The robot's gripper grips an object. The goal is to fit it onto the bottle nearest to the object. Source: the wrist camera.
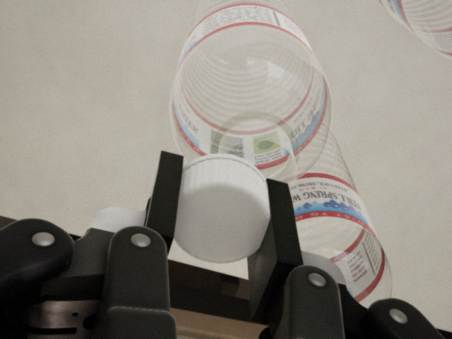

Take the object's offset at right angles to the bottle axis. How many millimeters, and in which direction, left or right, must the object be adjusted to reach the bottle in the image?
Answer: 11 mm, right
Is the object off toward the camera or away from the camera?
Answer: away from the camera
